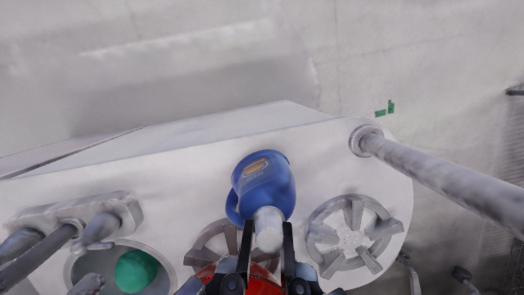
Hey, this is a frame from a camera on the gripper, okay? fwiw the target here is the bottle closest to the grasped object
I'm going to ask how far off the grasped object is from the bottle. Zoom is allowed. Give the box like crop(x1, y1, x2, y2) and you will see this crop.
crop(220, 190, 320, 290)
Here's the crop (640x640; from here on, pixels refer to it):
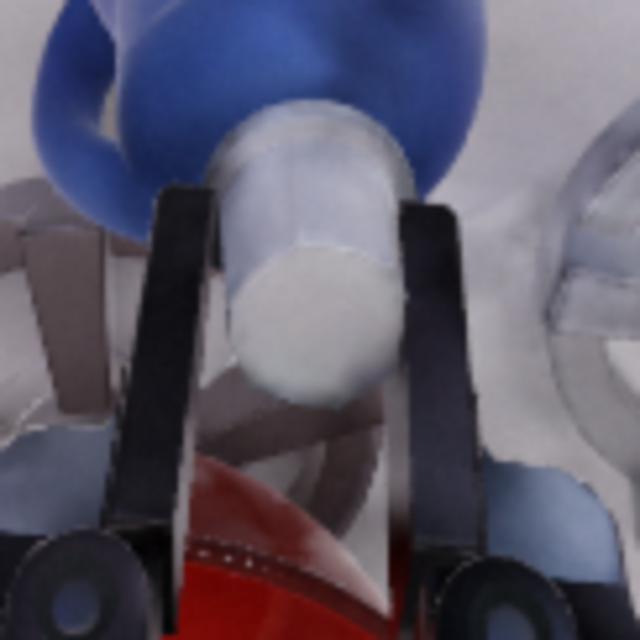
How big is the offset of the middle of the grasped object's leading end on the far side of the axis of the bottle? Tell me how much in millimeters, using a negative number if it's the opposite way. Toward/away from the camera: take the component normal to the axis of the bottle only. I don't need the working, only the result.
0.3
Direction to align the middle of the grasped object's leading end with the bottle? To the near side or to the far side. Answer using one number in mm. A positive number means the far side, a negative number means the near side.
-0.3
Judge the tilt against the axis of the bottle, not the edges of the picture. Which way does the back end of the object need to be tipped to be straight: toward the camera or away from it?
The back end needs to be tipped away from the camera.
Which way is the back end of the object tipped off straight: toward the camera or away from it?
The back end is tipped toward the camera.
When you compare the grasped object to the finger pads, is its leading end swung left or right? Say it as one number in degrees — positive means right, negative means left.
-4
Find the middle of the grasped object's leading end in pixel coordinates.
[307, 196]
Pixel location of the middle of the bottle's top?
[306, 179]
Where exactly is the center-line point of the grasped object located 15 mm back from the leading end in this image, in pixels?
[314, 274]
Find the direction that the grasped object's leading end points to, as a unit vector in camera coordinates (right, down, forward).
[-0.02, -0.19, 0.98]
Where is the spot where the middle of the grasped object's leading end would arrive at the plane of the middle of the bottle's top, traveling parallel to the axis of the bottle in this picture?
[305, 181]
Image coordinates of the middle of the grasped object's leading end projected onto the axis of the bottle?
[308, 193]
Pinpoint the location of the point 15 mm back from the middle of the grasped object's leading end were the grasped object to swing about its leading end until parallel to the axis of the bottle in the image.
[319, 286]
